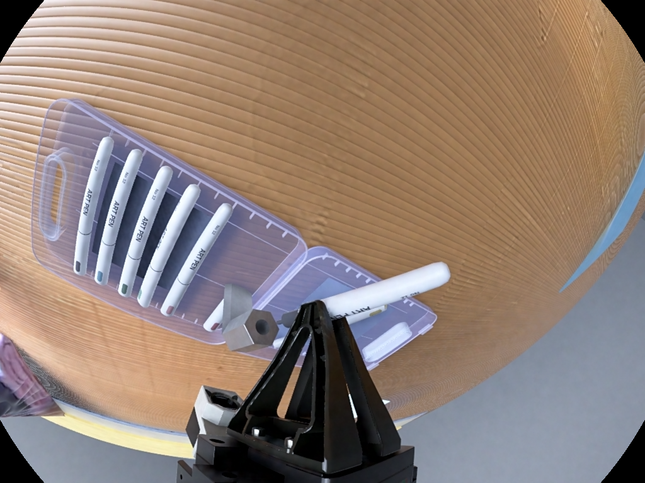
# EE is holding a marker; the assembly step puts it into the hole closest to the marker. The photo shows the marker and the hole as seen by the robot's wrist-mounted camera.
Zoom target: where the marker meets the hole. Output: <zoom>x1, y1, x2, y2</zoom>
<zoom>220, 260, 320, 360</zoom>
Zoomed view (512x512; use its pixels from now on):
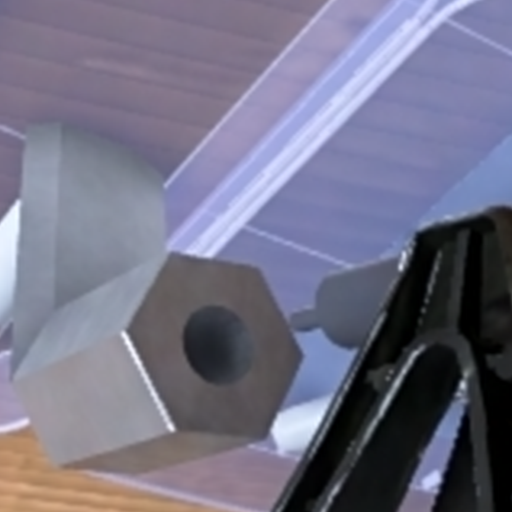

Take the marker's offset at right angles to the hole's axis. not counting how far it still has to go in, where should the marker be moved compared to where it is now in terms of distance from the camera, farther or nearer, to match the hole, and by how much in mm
nearer, 2.0 mm

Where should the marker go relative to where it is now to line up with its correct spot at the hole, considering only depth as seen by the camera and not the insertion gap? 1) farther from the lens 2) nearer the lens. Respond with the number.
2

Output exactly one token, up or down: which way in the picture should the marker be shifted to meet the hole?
up

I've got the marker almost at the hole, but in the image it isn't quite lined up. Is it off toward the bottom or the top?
bottom

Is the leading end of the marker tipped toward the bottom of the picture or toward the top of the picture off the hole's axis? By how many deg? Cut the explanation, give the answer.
6.1 degrees up

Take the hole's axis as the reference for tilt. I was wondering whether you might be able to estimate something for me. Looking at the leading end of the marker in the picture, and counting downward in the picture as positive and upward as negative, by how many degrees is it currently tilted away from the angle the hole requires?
-6.1°

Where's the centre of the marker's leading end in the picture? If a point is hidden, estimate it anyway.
[291, 323]

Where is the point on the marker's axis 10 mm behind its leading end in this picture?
[348, 310]

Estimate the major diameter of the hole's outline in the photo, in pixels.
83

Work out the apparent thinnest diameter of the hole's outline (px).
68

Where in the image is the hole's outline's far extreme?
[249, 332]

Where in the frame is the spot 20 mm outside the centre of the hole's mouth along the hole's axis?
[309, 308]

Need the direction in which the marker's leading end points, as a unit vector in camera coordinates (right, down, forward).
[-0.76, 0.36, 0.55]

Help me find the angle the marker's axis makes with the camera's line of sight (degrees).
40.9

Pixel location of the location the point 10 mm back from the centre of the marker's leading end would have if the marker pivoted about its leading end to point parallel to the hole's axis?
[341, 302]

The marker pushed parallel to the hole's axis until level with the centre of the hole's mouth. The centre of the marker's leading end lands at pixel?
[233, 346]

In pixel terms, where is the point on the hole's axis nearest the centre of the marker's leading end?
[276, 321]
